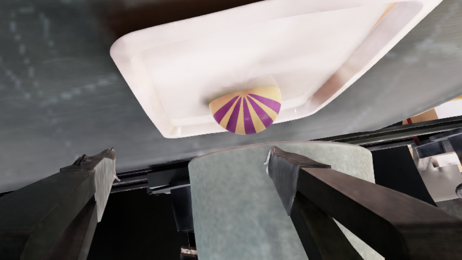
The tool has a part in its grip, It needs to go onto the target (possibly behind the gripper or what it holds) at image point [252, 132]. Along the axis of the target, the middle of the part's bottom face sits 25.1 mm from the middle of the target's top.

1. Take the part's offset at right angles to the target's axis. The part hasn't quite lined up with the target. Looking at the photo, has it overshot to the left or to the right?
It has overshot to the right.
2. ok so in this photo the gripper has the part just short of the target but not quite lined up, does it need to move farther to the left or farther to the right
farther to the left
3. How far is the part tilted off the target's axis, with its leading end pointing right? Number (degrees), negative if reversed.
7
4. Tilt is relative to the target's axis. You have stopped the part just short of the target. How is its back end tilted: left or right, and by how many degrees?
Left, 7°
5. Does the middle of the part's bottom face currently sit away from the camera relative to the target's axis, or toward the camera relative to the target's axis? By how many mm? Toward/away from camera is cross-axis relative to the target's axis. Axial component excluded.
Unclear from this view: probably between 16.0 mm toward and 2.0 mm away. A closer look or another angle would help.
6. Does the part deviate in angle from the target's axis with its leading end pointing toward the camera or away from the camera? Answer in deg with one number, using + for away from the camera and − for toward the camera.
5
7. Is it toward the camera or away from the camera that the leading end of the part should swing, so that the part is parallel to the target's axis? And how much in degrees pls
5 deg toward
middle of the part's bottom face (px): (274, 161)
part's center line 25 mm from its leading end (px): (278, 197)
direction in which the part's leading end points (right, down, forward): [-0.01, -0.93, 0.37]
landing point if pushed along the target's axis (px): (266, 127)
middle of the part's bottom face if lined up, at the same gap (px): (259, 165)
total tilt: 9 deg
